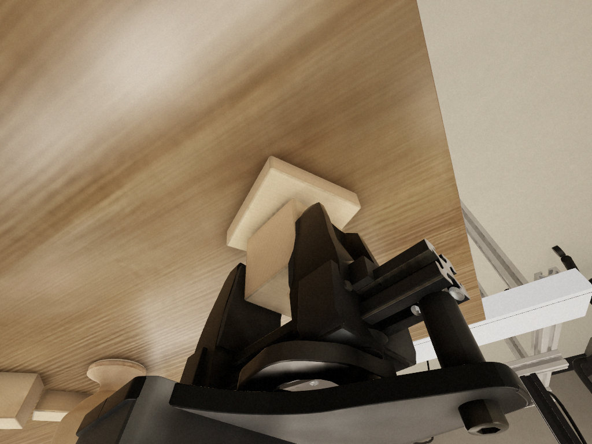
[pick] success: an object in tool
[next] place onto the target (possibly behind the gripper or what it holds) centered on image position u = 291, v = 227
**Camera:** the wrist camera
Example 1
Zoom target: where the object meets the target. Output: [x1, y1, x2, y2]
[190, 90, 430, 330]
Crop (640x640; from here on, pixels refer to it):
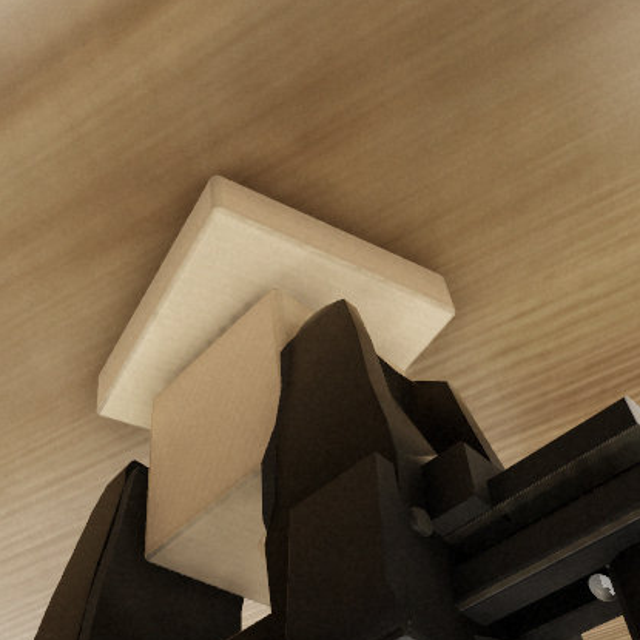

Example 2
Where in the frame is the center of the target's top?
(270, 365)

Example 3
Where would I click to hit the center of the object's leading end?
(278, 386)

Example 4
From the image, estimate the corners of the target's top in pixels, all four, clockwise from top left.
(214, 205), (461, 312), (309, 479), (92, 416)

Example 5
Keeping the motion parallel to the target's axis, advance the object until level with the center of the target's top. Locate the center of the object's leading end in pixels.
(277, 373)

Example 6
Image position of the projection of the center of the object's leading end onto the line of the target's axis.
(272, 379)

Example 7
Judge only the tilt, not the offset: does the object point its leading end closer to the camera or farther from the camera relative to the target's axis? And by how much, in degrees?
0°

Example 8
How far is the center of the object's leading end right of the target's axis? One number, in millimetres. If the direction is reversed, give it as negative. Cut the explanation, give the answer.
1

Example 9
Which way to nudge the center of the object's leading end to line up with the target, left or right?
left

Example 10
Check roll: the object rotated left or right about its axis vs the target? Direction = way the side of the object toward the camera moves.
right

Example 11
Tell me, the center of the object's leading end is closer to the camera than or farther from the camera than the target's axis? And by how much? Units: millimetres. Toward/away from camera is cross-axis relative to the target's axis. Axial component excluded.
farther, 2 mm

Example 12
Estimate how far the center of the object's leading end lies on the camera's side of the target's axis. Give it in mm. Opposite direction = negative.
-2

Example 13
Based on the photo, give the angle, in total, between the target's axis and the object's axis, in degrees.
0°
